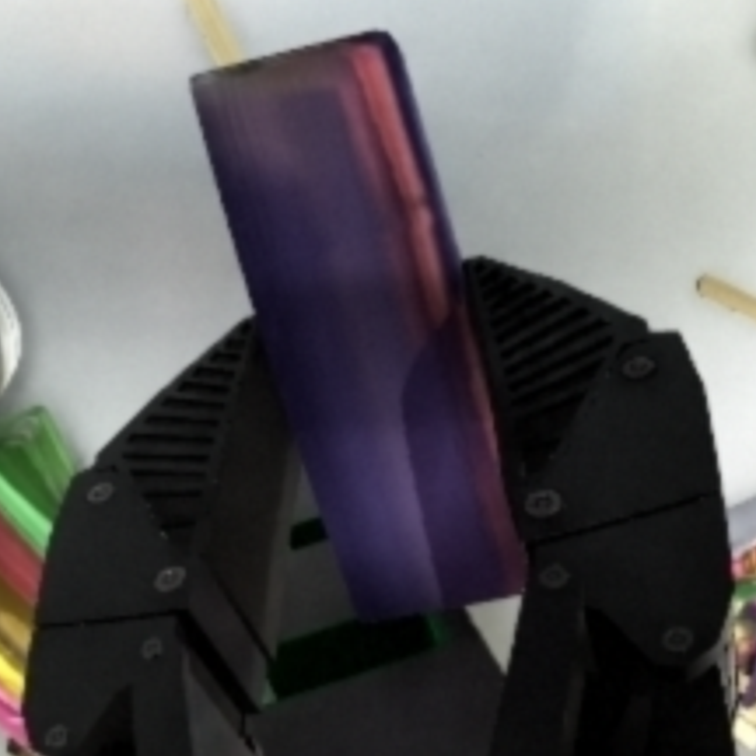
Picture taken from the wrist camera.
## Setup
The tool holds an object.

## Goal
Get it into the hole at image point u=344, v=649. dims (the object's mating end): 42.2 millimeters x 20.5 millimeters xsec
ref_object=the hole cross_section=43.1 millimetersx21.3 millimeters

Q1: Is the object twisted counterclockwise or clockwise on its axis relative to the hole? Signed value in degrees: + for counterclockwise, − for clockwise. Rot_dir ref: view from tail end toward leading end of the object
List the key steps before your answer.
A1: Across its leading end, its midline runs from (365, 601) to (543, 566)
Matched to the hole, that would run from (367, 617) to (537, 552)
So it's rolled about 16° clockwise
Answer: -16

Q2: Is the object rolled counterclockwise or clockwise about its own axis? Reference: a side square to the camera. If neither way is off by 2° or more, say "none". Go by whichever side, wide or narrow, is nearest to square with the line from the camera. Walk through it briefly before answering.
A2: Across its leading end, its midline runs from (365, 601) to (543, 566)
Square to the camera, that would run from (365, 610) to (540, 558)
So it's rolled about 9° clockwise
Answer: Clockwise

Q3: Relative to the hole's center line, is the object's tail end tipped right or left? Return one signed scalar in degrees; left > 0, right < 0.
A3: 0

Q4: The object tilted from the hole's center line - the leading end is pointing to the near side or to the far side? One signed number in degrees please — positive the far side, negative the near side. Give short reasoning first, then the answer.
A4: Leading end at (453, 585)
50 mm back along its center line: (396, 401)
If it were straight, that would be at (392, 393)
The difference has a component of 8.2 px to the near side
At about 1.84 px/mm, that's 8.2 / 1.84 = 4.5 mm
Its tail end leans asin(4.5 / 50) = 5° that way, so its leading end points to the far side
Answer: +5

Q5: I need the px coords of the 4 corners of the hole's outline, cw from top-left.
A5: (253, 652), (419, 596), (443, 643), (261, 704)

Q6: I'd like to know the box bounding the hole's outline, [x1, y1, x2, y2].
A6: [253, 596, 443, 704]

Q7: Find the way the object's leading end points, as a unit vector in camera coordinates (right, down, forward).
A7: [0.24, 0.94, 0.24]

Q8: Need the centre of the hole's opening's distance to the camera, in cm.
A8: 20.7 cm

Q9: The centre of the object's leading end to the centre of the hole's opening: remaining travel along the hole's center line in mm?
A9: 9.4 mm

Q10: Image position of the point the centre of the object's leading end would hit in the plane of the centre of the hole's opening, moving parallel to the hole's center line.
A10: (463, 616)
